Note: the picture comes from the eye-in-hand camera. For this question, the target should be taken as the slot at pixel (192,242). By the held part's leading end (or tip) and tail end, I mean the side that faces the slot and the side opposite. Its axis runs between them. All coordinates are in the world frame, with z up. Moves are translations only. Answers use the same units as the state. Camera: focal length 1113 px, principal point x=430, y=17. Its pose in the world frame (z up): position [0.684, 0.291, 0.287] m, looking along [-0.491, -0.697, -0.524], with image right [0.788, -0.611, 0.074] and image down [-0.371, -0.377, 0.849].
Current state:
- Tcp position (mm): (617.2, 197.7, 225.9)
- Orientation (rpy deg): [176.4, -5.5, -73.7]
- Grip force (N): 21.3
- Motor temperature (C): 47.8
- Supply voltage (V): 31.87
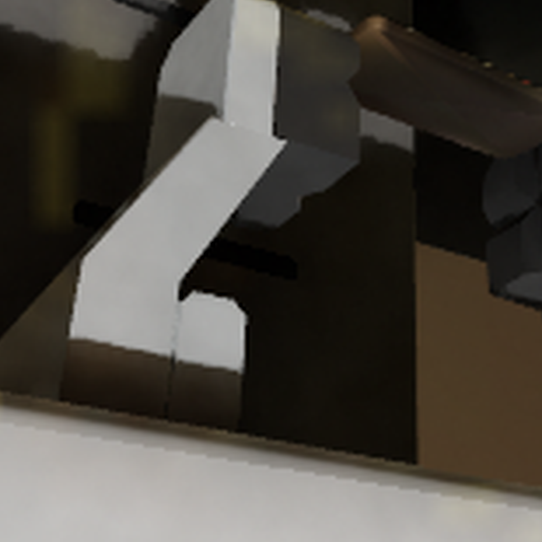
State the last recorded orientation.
[176.4, -5.5, -73.7]
